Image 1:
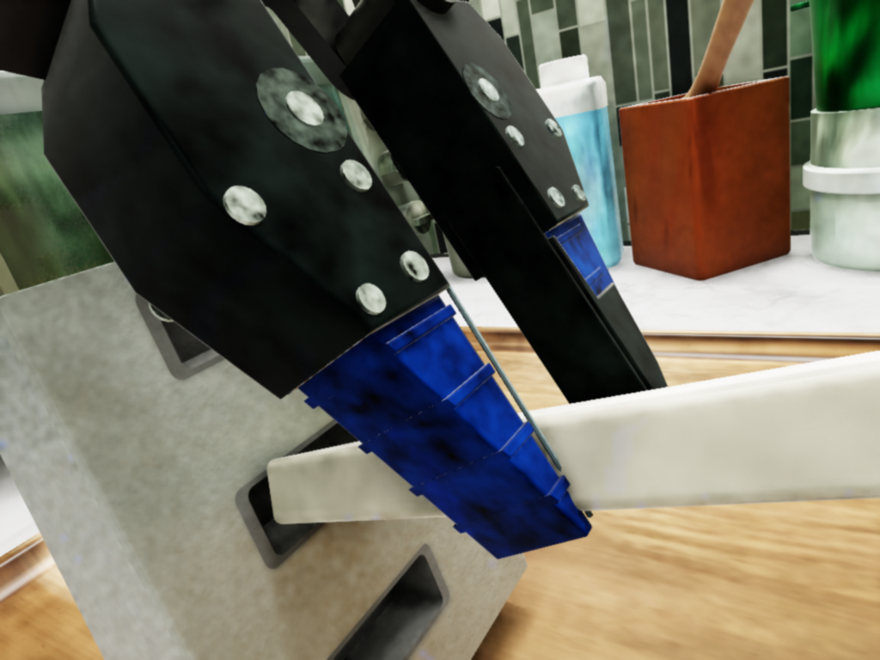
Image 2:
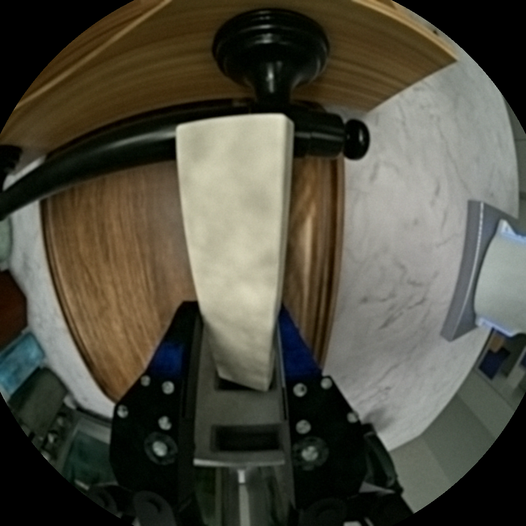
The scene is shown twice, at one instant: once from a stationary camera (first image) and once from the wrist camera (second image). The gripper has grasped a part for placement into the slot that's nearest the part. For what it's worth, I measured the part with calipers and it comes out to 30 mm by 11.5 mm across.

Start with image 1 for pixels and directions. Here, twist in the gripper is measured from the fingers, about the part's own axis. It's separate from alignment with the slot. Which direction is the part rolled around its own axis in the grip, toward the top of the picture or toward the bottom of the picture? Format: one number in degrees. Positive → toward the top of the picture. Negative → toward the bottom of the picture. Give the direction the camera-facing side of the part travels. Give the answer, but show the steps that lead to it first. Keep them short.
Across its leading end, its midline runs from [327, 447] to [336, 505]
Square in the fingers, that would run from [319, 451] to [344, 501]
So it's rolled about 21° toward the top of the picture
=> 21
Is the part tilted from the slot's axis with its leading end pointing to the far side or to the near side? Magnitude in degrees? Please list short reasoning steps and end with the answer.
If it were straight, the part would be seen about 41° from end-on
It's seen about 38° from end-on
Its back end leans 41 - 38 = 3° to the near side, so its leading end points to the far side
=> far side, 3 deg
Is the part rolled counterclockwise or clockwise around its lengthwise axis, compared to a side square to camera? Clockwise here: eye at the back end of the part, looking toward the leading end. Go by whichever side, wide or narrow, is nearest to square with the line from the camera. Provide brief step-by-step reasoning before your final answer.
Across its leading end, its midline runs from [327, 447] to [336, 505]
Square to the camera, that would run from [330, 447] to [334, 506]
So it's rolled about 6° counterclockwise
=> counterclockwise
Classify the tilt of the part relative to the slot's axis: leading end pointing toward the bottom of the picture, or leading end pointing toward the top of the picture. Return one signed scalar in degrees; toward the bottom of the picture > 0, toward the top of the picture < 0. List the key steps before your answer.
Leading end at [332, 476]
50 mm back along its center line: [547, 450]
If it were straight, that would be at [557, 470]
The difference has a component of 19.8 px toward the top of the picture
At about 7.0 px/mm, that's 19.8 / 7.0 = 2.8 mm
Its back end leans asin(2.8 / 50) = 3° that way, so its leading end points toward the bottom of the picture
=> 3
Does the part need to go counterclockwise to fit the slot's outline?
Yes
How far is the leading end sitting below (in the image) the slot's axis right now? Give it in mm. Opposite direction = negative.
0.3
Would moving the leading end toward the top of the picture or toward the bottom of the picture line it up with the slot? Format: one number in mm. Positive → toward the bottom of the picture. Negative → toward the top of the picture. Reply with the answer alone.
-0.3
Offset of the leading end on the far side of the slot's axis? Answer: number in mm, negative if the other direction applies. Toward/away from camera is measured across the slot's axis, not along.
0.0
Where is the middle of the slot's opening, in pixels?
[322, 475]
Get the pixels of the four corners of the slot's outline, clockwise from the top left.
[244, 492], [360, 405], [384, 462], [277, 559]
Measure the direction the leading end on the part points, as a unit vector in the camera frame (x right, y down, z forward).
[-0.74, 0.23, 0.63]
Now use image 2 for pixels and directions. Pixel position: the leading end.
[245, 377]
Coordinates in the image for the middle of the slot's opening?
[245, 379]
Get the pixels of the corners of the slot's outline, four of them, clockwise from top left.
[219, 370], [271, 369], [273, 388], [217, 389]
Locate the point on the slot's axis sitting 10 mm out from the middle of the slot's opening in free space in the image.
[244, 371]
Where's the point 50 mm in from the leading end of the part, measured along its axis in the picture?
[240, 324]
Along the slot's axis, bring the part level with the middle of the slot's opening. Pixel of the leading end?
[245, 379]
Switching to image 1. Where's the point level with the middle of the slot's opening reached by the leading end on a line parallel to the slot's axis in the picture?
[322, 476]
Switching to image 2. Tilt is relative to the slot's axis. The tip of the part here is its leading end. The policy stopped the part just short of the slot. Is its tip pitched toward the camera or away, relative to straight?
Its tip is pitched away from the camera.
